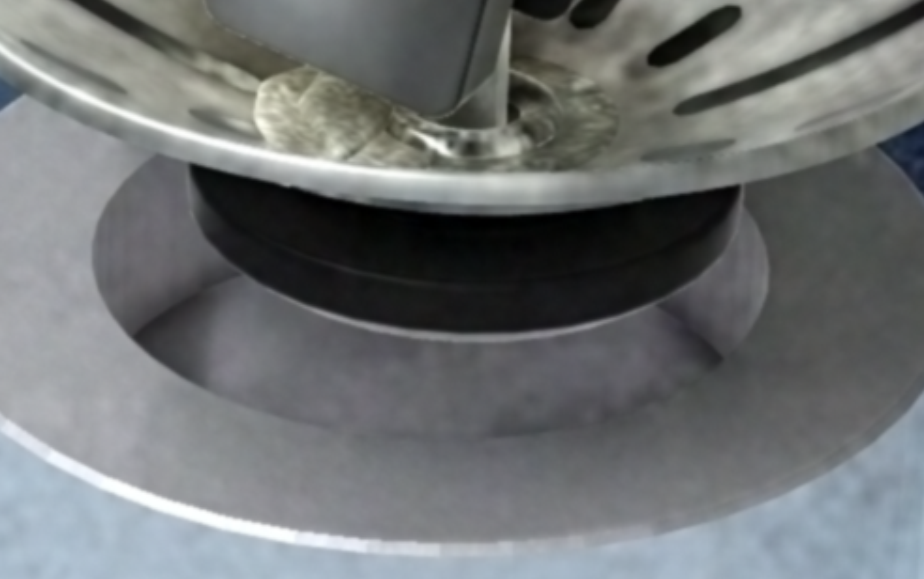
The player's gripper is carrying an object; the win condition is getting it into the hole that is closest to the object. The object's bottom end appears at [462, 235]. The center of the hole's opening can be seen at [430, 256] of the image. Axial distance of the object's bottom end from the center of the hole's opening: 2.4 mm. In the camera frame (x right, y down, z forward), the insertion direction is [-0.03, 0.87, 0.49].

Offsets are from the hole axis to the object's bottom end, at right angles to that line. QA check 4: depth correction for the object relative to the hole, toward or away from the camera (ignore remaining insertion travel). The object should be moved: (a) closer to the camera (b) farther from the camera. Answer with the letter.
b
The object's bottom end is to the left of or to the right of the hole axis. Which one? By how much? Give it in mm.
Right, 2.4 mm
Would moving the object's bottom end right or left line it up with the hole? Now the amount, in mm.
Left, 2.4 mm
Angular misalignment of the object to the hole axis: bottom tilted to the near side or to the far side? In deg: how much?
Near side, 3.4°
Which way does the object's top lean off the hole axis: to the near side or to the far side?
Far side
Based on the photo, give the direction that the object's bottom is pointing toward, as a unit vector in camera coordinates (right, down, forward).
[-0.03, 0.90, 0.44]
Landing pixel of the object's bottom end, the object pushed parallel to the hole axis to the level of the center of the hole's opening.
[461, 263]
